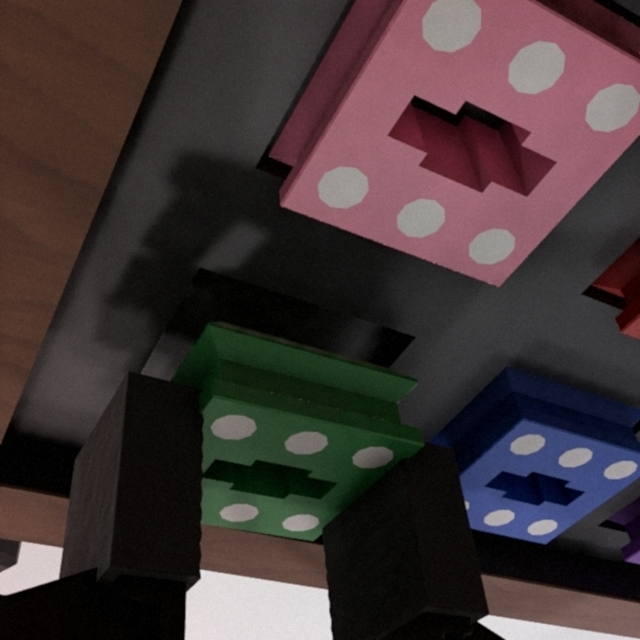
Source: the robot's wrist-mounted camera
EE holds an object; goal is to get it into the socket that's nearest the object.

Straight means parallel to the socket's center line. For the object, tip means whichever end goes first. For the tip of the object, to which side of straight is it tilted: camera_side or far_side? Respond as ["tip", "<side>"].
["tip", "camera_side"]
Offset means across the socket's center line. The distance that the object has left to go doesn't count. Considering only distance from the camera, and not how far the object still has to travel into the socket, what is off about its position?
It is too close to the camera
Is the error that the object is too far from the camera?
No
